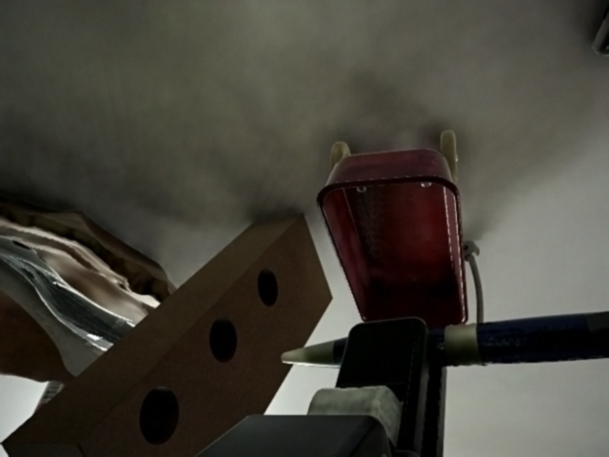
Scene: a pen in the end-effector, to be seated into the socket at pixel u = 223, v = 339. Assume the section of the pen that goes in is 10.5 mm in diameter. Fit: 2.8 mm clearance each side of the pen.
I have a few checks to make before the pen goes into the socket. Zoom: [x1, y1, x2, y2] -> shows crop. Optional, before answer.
[140, 217, 380, 457]
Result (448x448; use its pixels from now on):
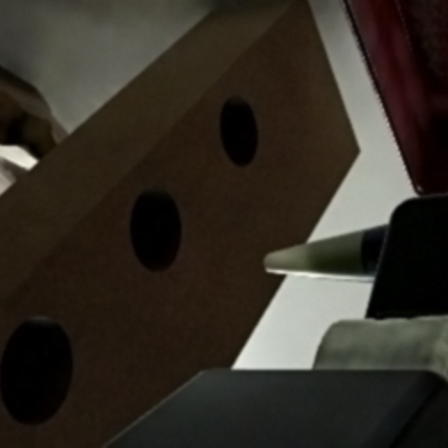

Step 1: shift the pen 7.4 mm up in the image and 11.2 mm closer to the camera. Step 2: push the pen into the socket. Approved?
No. That move goes the wrong way. Move the pen 7.4 mm up in the image and 11.2 mm farther from the camera. Then slide it straight in.

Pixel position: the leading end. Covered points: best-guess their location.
(267, 263)

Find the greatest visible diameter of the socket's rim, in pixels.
86

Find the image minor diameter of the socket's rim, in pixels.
51

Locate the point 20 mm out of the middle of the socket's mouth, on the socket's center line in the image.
(246, 220)

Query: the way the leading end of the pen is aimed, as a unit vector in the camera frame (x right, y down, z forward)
[-0.88, 0.17, 0.44]

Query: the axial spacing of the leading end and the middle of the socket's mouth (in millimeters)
30.3

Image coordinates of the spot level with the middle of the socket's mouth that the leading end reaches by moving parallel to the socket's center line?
(120, 273)
